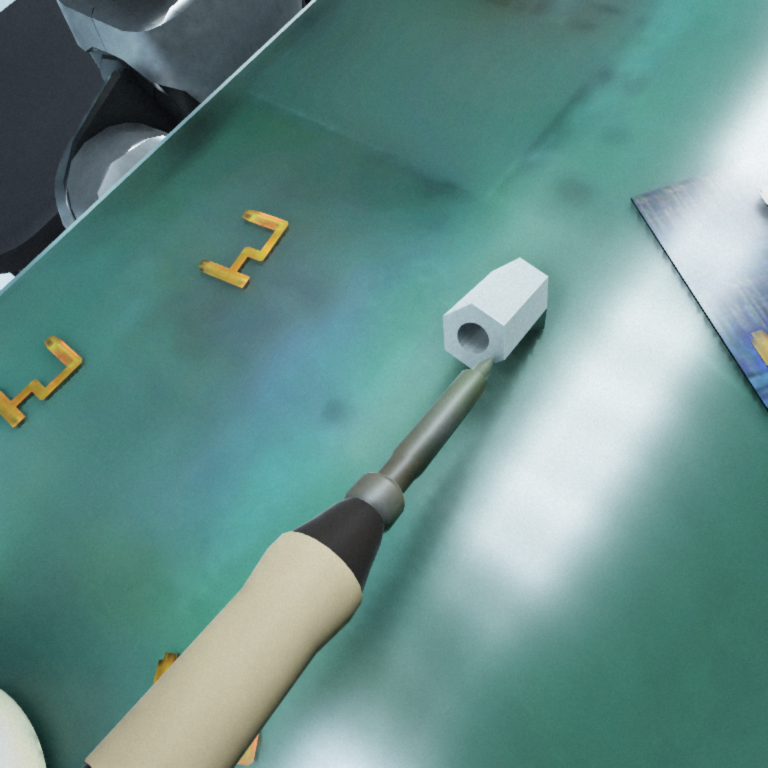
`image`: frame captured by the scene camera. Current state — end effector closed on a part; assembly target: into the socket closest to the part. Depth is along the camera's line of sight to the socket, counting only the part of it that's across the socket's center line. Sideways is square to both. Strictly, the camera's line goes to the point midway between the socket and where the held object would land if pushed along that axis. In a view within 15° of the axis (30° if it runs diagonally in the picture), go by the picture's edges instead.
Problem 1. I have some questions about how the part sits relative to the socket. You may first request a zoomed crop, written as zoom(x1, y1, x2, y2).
zoom(420, 300, 550, 430)
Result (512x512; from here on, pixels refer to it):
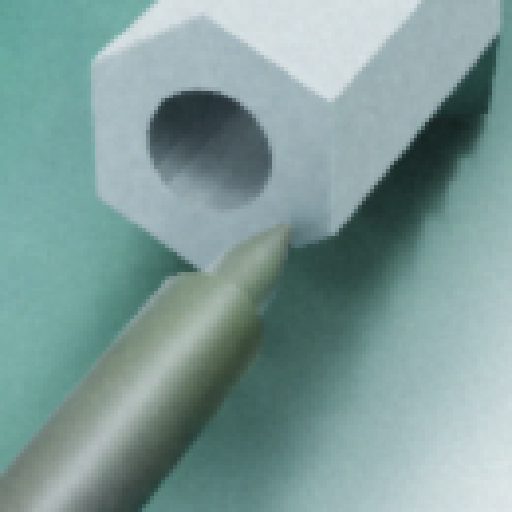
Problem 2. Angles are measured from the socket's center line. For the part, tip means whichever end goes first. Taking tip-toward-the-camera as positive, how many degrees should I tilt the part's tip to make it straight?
-5 degrees
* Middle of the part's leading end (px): [284, 229]
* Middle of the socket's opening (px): [208, 150]
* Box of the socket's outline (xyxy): [147, 88, 271, 211]
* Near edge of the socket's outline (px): [245, 107]
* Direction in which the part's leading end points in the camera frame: [0.53, -0.54, 0.65]
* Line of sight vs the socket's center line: 35°
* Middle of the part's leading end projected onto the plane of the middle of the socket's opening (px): [298, 213]
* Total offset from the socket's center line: 8 mm
